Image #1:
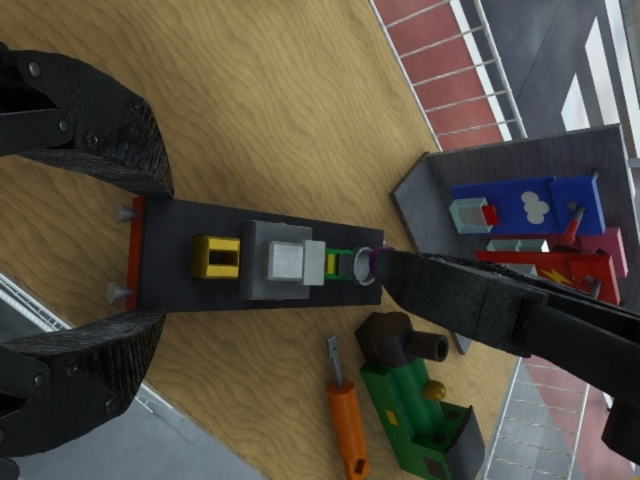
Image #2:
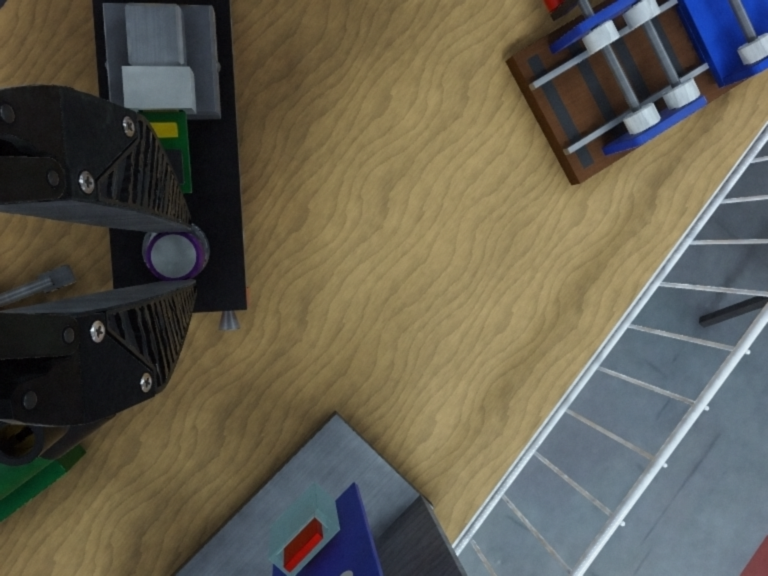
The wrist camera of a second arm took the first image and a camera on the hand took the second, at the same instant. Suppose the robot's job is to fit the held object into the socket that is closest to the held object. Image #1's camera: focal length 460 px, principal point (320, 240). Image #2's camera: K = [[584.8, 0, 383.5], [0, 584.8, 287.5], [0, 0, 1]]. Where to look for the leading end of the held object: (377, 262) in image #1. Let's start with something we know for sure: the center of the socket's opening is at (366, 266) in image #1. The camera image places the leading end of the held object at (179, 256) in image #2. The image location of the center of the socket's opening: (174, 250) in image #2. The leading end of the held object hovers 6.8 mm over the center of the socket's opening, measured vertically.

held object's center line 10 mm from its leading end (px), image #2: (173, 256)
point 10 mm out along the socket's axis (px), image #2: (169, 250)
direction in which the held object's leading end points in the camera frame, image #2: [-0.16, -0.05, 0.99]
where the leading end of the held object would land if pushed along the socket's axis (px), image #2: (182, 255)
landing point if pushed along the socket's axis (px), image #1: (368, 262)

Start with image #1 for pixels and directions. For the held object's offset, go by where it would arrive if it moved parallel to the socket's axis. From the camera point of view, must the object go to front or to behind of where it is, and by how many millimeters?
To front, 2.2 mm

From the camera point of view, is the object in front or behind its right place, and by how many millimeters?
Behind, 2.2 mm
